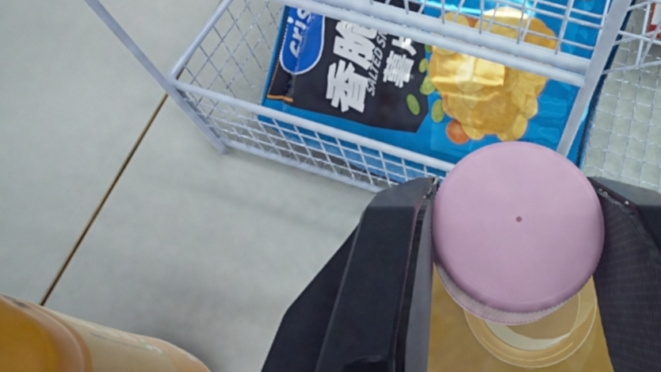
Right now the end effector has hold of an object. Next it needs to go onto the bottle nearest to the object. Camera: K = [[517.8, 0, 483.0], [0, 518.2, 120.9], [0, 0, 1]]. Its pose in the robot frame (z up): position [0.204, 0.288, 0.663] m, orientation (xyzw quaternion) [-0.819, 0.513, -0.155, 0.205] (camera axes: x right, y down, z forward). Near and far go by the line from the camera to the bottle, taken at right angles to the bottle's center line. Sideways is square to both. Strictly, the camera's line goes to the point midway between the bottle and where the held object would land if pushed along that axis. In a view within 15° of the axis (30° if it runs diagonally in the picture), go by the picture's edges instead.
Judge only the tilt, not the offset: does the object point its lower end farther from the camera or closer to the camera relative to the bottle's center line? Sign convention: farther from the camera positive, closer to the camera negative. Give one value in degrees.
3
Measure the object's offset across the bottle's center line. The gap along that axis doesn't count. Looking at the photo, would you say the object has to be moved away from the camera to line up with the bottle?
No
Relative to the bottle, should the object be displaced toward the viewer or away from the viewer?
Toward the viewer
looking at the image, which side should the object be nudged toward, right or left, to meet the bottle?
right
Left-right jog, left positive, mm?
-8.0 mm
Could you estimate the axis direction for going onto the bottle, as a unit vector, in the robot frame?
[0.00, 0.00, -1.00]
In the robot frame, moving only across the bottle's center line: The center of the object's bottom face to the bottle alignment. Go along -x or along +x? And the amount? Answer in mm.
0.6 mm -x
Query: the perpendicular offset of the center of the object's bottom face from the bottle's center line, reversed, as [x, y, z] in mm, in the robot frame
[-0.6, -8.0, 0.0]
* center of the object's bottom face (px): (508, 244)
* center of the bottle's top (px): (539, 276)
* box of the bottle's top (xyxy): [480, 220, 598, 339]
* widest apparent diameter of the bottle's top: 122 px
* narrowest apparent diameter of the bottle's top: 114 px
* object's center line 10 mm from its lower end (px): (513, 231)
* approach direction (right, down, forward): [-0.04, 0.49, 0.87]
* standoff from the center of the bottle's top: 9.0 mm
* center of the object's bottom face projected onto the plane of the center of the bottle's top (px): (505, 256)
